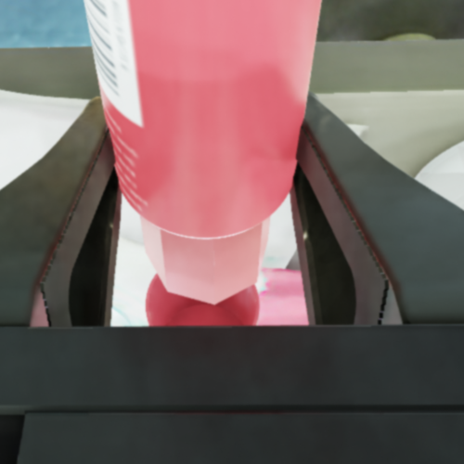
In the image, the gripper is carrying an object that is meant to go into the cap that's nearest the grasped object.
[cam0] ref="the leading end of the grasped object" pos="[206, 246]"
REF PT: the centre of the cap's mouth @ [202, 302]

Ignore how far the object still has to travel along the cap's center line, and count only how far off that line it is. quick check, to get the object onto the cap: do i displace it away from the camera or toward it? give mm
away from the camera, 11.3 mm
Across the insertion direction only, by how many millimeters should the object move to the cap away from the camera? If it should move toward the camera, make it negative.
+11.3 mm
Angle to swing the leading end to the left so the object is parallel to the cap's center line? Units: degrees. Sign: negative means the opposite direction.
-1
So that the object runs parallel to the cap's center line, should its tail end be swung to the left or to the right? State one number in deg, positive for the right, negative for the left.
-1
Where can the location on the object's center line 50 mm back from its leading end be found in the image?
[203, 118]
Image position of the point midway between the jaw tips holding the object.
[203, 116]
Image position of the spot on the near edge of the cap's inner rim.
[204, 356]
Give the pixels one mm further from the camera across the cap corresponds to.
3.2
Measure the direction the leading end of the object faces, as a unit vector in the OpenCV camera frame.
[0.06, 0.62, 0.78]
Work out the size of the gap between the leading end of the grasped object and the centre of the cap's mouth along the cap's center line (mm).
56.0 mm
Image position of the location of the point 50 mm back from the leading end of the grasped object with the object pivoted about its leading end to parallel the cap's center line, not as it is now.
[200, 117]
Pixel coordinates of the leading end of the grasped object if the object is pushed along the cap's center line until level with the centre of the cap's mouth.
[211, 339]
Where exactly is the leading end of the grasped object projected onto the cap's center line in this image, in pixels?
[195, 205]
